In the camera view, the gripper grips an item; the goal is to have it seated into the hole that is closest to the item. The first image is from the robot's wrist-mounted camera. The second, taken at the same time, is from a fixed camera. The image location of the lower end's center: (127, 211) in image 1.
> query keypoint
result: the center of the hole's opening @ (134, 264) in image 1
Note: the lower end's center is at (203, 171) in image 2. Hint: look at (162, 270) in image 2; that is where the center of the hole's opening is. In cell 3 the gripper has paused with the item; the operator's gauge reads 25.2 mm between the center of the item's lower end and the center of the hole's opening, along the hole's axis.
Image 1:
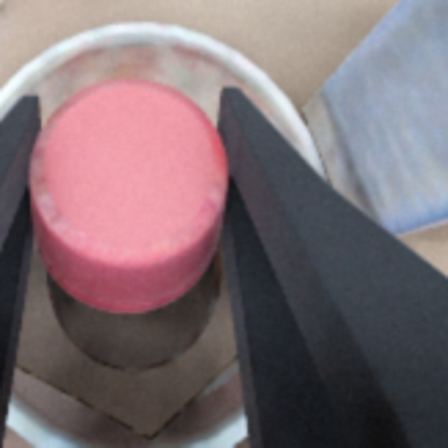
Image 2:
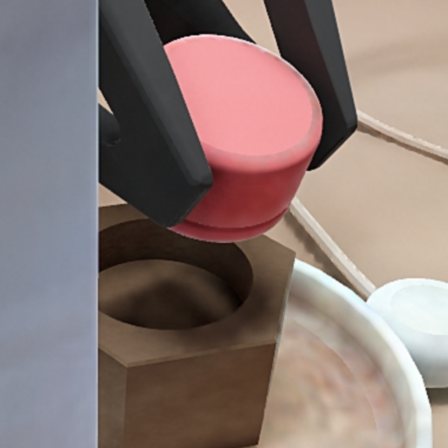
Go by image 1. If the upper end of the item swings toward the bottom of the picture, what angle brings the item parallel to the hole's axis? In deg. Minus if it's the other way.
17

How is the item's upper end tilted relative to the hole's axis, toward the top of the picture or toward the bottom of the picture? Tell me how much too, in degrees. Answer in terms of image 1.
17° up

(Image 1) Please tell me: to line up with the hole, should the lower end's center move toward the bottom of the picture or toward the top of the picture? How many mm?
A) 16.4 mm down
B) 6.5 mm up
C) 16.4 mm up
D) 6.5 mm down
D

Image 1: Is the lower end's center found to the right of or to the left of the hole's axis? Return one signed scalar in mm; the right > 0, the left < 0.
-1.8

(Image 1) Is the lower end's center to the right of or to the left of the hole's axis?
Left
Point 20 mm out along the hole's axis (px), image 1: (136, 255)
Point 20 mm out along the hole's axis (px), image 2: (169, 183)
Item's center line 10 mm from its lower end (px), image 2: (220, 130)
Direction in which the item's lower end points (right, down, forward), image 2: [-0.19, 0.56, 0.81]
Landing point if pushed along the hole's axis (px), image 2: (191, 283)
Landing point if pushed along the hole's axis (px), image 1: (126, 228)

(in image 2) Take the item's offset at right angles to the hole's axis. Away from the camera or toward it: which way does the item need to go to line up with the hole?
away
